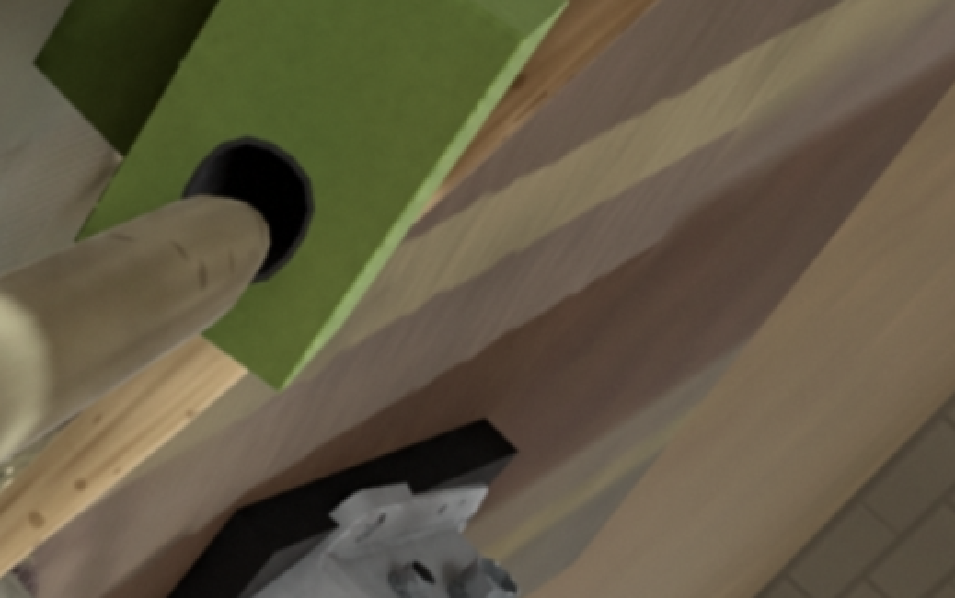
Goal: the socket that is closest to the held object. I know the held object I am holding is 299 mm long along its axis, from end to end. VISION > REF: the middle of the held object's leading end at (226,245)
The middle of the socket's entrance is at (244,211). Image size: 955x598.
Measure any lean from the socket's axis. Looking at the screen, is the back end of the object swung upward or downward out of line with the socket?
upward
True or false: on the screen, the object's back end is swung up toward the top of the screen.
True
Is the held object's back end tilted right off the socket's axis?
yes
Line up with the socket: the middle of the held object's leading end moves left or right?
right
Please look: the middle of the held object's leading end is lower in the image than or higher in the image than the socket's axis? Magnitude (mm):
5.0 mm lower
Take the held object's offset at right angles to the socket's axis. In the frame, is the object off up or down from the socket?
down
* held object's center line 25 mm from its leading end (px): (184,269)
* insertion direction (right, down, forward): [0.43, -0.24, 0.87]
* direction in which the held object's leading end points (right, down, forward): [0.36, -0.11, 0.93]
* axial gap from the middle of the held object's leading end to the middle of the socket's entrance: 3.7 mm
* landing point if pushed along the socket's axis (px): (233,239)
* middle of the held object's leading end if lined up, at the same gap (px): (236,217)
